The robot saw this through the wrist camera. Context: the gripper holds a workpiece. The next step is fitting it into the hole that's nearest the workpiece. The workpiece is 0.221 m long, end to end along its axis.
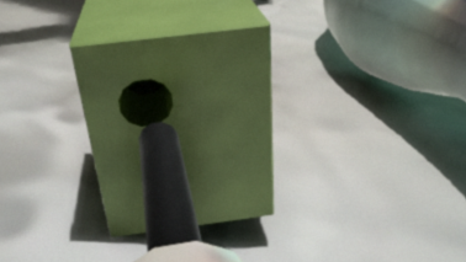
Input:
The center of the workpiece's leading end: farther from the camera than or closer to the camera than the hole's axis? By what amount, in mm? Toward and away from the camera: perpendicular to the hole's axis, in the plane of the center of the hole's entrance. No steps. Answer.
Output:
3.8 mm farther
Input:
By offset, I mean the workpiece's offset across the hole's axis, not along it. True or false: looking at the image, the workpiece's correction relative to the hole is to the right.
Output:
False
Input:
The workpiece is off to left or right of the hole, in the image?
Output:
Right
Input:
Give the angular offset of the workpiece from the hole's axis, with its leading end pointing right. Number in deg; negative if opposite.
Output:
1
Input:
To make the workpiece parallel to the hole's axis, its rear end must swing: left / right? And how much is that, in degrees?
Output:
1° right
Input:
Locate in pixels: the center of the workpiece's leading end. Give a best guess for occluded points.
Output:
[158, 137]
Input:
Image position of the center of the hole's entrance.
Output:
[145, 103]
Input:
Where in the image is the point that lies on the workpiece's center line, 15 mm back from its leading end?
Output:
[161, 183]
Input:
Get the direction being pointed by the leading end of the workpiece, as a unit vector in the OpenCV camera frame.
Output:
[-0.12, -0.47, 0.87]
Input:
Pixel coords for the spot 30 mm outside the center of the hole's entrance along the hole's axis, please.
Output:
[149, 195]
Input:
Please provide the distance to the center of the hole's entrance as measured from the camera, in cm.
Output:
9.7 cm
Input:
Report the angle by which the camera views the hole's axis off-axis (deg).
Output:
24
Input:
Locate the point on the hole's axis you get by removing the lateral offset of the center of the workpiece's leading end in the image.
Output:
[146, 118]
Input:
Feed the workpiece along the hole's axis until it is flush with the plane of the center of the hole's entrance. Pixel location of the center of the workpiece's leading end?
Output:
[157, 121]
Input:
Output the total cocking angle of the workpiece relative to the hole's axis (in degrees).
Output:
1
